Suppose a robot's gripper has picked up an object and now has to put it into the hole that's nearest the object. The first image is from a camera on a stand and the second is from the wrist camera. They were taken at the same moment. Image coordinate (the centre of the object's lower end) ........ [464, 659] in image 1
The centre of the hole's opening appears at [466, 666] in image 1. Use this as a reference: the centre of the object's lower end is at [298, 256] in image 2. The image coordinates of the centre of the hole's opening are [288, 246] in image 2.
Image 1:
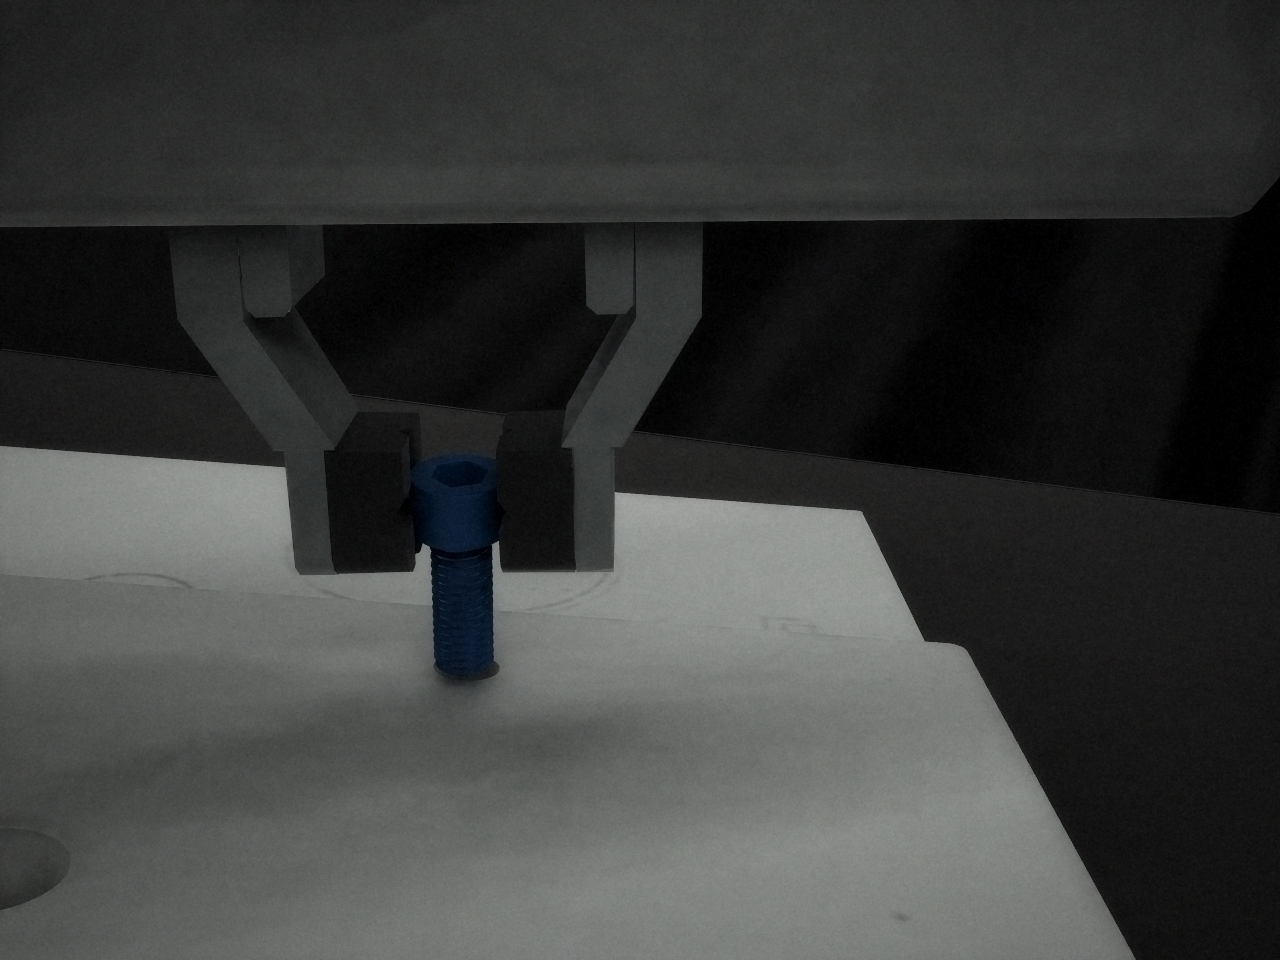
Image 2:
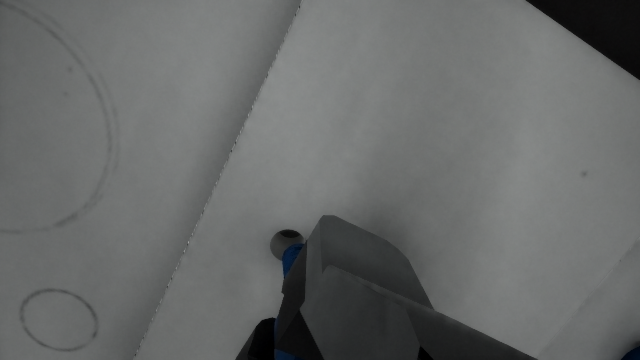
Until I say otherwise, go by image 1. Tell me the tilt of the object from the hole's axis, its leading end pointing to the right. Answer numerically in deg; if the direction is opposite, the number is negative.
4
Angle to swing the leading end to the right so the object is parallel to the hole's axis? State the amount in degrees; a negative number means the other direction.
-4
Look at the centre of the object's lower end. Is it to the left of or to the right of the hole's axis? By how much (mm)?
0 mm
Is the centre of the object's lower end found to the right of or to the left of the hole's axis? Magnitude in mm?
0 mm
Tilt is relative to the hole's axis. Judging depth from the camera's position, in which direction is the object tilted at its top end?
Toward the camera's position
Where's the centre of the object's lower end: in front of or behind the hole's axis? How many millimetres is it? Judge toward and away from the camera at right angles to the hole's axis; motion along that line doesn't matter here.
3 mm in front
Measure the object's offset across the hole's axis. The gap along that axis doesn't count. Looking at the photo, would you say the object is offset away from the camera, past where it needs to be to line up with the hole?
No
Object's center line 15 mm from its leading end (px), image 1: [461, 564]
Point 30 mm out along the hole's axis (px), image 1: [477, 460]
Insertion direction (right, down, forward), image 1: [-0.08, 0.96, 0.28]
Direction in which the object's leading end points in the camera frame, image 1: [-0.02, 0.90, 0.44]
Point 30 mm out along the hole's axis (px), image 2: [276, 333]
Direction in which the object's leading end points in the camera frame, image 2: [-0.16, -0.38, 0.91]
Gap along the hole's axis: 2 mm
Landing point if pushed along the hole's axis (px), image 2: [298, 251]
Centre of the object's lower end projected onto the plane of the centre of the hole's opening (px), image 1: [463, 675]
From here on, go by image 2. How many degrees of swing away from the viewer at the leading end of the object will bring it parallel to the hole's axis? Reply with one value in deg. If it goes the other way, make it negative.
7
